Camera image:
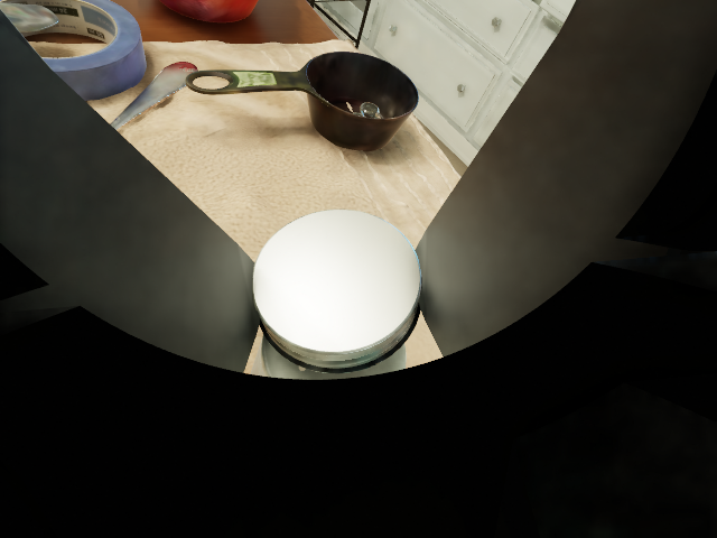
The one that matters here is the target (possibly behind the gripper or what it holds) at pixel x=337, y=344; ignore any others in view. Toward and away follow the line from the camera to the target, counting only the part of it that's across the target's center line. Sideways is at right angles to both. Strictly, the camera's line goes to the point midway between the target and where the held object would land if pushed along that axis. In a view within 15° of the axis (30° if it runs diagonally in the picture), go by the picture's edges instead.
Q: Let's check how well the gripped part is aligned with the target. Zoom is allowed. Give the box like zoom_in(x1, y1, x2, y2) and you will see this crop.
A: zoom_in(160, 160, 500, 500)
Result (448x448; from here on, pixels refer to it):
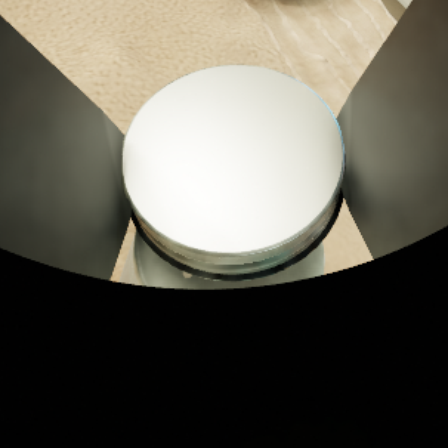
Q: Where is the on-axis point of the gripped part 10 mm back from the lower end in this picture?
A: (232, 149)
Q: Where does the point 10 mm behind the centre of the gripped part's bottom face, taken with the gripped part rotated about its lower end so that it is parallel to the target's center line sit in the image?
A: (247, 148)
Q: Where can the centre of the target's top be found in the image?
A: (233, 242)
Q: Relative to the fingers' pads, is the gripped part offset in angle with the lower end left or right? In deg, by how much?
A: 0.1° right
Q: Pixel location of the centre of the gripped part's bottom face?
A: (235, 175)
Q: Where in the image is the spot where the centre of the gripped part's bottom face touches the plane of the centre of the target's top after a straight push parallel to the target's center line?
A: (229, 190)
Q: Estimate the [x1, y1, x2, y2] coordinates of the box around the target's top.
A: [134, 160, 325, 344]
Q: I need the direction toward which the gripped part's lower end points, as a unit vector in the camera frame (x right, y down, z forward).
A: [0.01, 0.54, 0.84]
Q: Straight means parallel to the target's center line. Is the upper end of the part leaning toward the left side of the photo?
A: Yes
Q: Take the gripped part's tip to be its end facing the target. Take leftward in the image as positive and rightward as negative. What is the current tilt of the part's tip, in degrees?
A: -13.6°
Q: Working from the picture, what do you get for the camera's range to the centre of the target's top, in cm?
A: 10.5 cm
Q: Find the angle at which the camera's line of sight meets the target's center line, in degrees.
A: 26.6
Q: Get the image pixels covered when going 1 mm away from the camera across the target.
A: 4.6
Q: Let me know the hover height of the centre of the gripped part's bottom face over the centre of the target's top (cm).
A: 0.6
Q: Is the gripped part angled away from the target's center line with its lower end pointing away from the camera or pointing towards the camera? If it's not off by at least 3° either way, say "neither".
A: away
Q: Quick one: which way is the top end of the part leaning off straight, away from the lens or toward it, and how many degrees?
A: Toward the lens, 7.5°
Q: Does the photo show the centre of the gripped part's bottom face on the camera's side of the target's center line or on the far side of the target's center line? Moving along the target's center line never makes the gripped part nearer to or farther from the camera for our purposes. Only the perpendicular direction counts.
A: far side
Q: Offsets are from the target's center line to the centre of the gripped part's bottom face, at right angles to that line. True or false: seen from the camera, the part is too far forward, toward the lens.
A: False
